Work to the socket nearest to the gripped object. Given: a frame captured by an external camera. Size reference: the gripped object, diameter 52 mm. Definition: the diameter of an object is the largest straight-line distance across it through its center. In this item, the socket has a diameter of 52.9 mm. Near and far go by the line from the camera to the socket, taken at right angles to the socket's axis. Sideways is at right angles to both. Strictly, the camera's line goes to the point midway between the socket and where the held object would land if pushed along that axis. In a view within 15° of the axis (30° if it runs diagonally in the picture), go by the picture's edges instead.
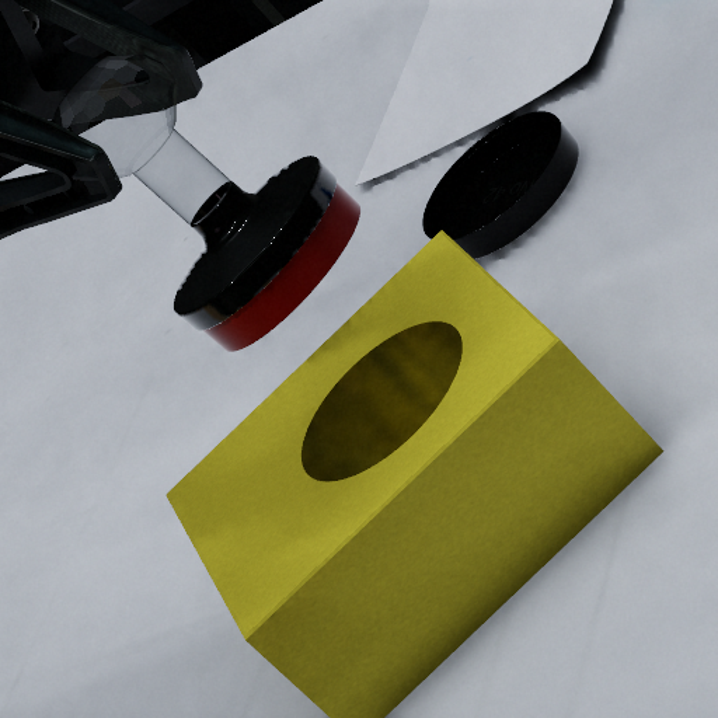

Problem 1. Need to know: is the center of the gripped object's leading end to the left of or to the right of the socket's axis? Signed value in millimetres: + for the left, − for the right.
-5.9

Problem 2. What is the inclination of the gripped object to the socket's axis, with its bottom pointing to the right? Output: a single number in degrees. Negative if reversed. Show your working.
Bottom at (291, 276)
50 mm back along its center line: (143, 142)
If it were straight, that would be at (156, 139)
The difference has a component of 11.5 px to the left
At about 4.13 px/mm, that's 11.5 / 4.13 = 2.8 mm
Its rear end leans asin(2.8 / 50) = 3° that way, so its bottom points to the right
Answer: 3

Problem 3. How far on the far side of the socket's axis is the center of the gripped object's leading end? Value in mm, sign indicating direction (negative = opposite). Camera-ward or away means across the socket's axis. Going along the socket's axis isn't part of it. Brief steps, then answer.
Bottom at (291, 276), socket at (380, 400)
Gap along the axis ≈ 39.7 mm
Pushed straight in, it lands at (391, 378)
Its miss has a component of 7.8 px further from the camera
Scale that way ≈ 1.72 px/mm
Offset = 7.8 / 1.72 = 4.5 mm
Answer: 4.5

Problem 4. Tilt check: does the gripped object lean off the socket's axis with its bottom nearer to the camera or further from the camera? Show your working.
If it were straight, the gripped object would be seen about 67° from end-on
It's seen about 75° from end-on
Its rear end leans 75 - 67 = 8° further from the camera, so its bottom points nearer to the camera
Answer: Nearer
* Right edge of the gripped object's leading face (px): (358, 202)
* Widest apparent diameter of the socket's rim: 208 px
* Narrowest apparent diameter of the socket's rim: 91 px
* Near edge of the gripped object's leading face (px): (309, 294)
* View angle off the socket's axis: 64°
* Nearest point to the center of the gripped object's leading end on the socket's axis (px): (279, 298)
